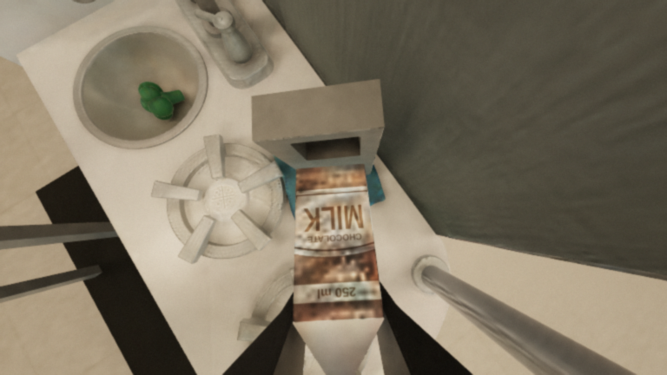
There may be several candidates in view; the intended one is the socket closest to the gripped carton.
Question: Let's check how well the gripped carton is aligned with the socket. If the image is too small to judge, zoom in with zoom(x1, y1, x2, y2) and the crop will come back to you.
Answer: zoom(190, 45, 520, 375)
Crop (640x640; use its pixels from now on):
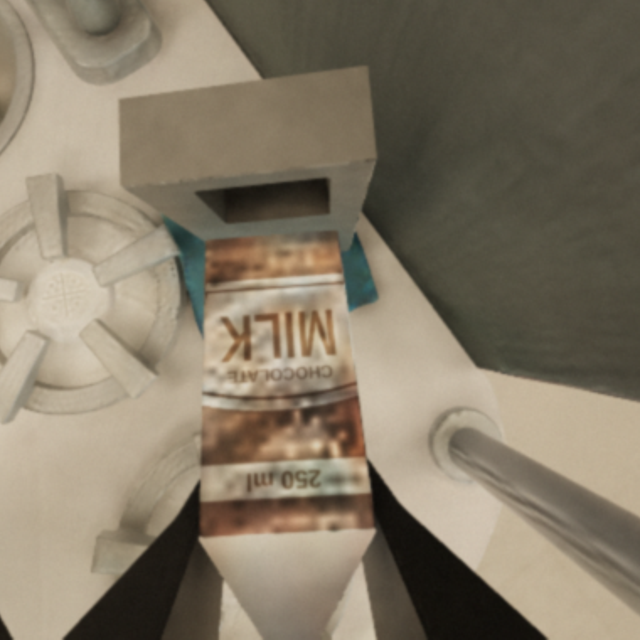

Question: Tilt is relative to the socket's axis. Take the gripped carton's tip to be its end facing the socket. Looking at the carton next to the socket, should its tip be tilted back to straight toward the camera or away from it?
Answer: Its tip should be tilted back toward the camera.

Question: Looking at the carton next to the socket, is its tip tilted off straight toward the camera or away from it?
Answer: Its tip is tilted off away from the camera.

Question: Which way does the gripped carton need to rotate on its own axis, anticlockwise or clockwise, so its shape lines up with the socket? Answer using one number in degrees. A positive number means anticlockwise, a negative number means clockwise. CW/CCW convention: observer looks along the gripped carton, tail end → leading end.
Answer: 4.2
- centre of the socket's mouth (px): (270, 204)
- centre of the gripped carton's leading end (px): (275, 262)
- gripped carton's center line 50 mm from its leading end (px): (284, 428)
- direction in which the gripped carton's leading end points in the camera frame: [-0.05, -0.92, 0.39]
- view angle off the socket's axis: 73.0 degrees
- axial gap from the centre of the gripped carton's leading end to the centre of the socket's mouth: 18.7 mm
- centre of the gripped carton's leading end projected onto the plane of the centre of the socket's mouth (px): (272, 206)
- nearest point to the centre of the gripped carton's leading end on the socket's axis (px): (273, 261)
